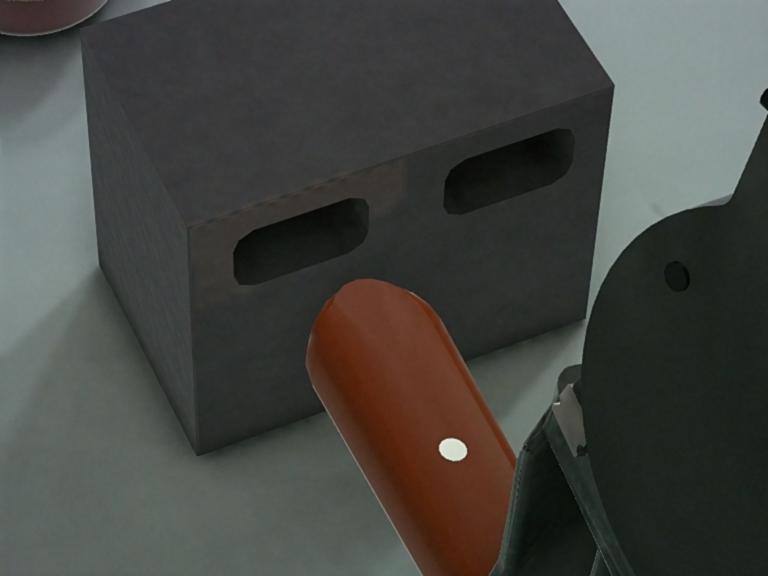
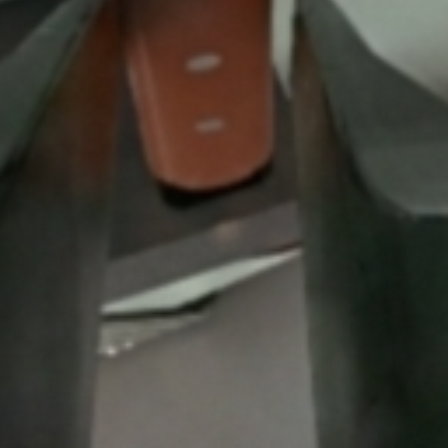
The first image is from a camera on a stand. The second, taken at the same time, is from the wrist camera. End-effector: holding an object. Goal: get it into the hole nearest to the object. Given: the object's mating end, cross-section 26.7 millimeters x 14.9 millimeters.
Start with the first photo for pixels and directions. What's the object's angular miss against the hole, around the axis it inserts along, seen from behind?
9 degrees clockwise
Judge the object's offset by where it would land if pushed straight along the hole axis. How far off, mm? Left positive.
-2.2 mm
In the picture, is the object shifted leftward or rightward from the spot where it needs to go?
It's shifted rightward.
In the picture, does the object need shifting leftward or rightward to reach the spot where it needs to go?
It needs shifting leftward.
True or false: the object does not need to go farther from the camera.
False
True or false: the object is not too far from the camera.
True
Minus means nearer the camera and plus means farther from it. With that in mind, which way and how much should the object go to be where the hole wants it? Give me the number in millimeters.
+2.9 mm
